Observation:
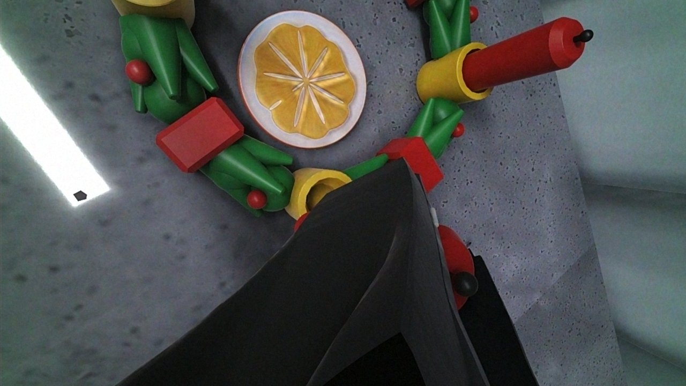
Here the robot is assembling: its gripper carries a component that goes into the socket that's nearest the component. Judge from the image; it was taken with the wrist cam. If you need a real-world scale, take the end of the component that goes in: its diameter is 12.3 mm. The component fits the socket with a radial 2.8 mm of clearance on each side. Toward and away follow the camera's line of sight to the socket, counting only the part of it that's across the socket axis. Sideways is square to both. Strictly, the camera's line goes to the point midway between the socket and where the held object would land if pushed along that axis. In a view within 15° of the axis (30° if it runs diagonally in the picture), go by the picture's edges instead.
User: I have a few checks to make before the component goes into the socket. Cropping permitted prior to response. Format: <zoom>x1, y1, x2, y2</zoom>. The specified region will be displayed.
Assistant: <zoom>240, 150, 400, 310</zoom>
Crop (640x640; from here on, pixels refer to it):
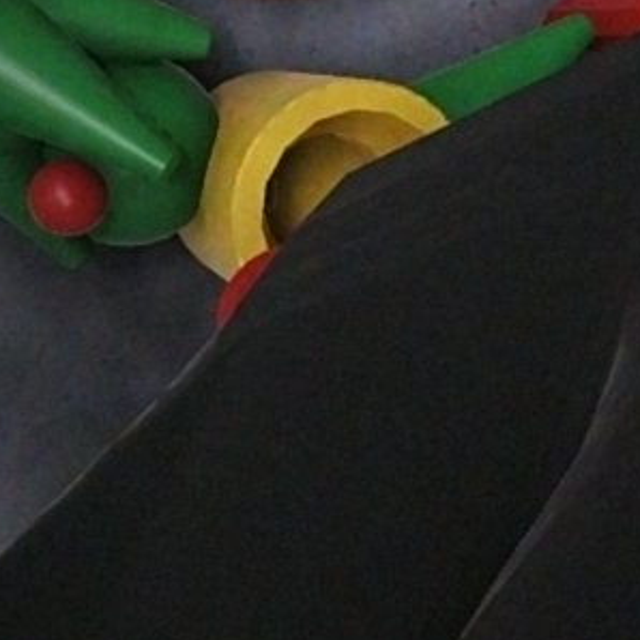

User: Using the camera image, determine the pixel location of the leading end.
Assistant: [281, 317]

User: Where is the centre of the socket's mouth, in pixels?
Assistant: [361, 212]

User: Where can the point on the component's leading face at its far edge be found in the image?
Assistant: [340, 346]

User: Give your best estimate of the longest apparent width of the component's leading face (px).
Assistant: 146 px

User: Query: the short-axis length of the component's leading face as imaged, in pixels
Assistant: 133 px

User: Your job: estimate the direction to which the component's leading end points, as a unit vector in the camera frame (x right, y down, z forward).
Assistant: [-0.45, -0.02, 0.89]

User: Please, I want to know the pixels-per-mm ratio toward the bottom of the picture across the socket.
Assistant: 11.0

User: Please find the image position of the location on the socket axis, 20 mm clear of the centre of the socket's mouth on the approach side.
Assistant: [457, 248]

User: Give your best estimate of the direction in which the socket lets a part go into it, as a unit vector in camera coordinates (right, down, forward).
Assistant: [-0.40, -0.11, 0.91]

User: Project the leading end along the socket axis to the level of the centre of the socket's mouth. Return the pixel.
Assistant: [262, 304]

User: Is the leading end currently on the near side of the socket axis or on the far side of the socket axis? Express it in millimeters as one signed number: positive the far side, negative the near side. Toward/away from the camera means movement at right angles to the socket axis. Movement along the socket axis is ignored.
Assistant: -4

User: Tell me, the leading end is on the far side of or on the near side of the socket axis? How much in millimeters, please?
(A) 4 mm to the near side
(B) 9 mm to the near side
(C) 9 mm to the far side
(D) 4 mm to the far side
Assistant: A

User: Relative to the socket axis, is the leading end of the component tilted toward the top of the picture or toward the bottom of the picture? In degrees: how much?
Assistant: Down, 6°

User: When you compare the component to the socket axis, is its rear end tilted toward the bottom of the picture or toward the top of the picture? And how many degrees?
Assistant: Up, 6°
